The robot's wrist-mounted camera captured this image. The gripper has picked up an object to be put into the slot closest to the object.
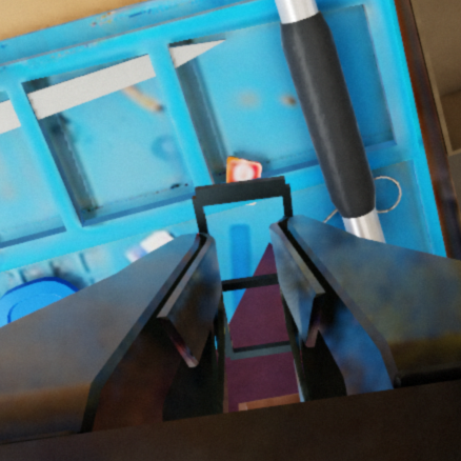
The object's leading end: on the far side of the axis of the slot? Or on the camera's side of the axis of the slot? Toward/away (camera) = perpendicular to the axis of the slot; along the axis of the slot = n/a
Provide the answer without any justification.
Camera's side
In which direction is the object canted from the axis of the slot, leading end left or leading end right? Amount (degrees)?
Left, 1°
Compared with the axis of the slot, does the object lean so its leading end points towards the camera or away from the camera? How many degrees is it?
0°
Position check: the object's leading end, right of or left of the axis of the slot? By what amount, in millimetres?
Left, 2.7 mm
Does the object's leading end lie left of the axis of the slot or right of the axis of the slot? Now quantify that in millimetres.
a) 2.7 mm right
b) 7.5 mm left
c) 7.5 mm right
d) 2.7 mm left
d
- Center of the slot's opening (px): (289, 400)
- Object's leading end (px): (266, 352)
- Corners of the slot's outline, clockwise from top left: (245, 403), (330, 388), (332, 396), (246, 411)
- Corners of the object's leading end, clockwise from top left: (226, 356), (305, 344), (306, 349), (226, 360)
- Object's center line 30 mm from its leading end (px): (243, 198)
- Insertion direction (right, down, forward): [0.11, 0.92, 0.37]
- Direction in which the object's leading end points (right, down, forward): [0.10, 0.93, 0.37]
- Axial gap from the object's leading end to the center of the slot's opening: 14.0 mm
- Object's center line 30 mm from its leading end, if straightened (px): (240, 199)
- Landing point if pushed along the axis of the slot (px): (277, 415)
